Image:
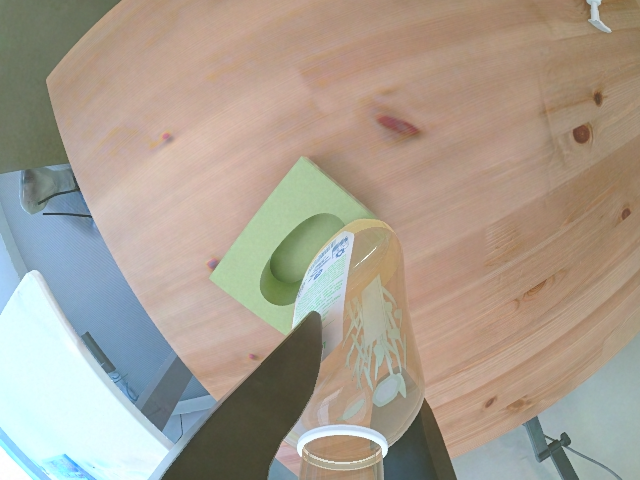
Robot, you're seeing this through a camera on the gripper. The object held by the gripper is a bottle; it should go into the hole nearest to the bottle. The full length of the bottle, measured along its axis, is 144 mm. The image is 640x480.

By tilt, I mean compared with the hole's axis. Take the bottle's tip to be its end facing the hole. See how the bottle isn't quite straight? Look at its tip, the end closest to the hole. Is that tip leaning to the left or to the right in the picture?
Right
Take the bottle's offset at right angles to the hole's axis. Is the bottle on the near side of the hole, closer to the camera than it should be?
Yes
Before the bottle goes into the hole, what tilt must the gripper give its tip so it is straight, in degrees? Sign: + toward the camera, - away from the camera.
-4°
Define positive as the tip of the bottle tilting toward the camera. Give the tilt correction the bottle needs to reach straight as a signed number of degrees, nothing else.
-4
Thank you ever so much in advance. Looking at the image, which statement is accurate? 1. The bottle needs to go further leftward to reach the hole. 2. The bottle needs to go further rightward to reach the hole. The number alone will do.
1
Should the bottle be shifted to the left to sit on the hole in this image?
Yes
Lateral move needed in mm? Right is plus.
-29.0 mm
